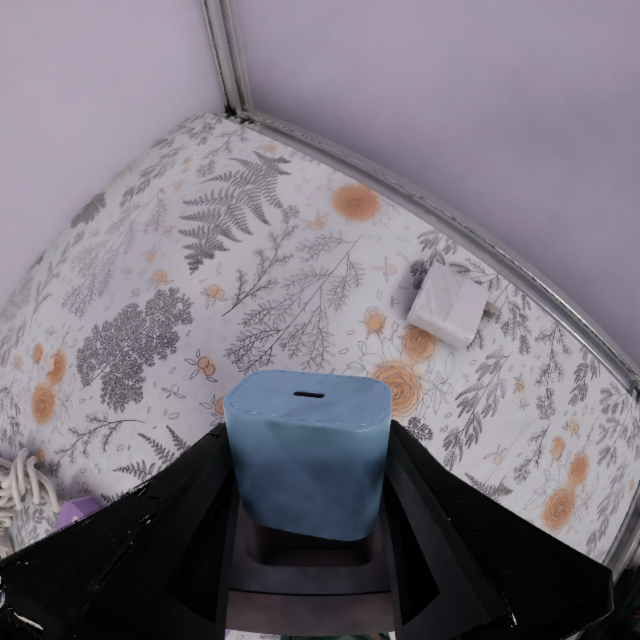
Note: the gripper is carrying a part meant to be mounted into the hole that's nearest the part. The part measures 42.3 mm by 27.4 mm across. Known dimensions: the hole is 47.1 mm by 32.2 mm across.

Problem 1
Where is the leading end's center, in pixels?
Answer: (313, 531)
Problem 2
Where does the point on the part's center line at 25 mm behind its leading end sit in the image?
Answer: (311, 484)
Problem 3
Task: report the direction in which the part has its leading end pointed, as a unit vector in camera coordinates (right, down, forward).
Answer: [0.01, 0.97, 0.26]
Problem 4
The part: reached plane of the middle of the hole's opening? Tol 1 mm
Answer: yes
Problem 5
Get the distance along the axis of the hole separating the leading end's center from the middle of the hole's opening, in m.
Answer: 0.0006
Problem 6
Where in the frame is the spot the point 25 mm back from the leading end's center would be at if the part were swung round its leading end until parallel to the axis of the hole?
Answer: (311, 479)
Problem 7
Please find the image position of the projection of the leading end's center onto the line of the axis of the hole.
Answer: (312, 531)
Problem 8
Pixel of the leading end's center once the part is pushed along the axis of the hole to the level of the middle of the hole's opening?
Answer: (313, 532)
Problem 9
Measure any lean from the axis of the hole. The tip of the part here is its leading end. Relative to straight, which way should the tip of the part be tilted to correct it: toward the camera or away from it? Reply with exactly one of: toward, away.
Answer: toward
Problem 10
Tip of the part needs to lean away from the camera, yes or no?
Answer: No
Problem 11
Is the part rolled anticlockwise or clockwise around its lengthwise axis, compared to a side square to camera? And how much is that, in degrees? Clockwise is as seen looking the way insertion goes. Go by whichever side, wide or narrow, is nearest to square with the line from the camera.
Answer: 15° clockwise
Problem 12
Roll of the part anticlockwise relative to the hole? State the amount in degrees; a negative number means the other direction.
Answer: -13
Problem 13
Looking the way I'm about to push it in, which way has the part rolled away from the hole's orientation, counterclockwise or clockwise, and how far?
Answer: Clockwise, 13°.
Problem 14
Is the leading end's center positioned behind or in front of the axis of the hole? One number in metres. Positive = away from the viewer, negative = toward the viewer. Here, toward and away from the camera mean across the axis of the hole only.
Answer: 0.0000
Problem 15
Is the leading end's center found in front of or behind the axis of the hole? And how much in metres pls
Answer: 0.0000 m
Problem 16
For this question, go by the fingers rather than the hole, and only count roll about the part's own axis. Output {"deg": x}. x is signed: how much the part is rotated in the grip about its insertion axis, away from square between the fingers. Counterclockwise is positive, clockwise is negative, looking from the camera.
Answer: {"deg": -13}
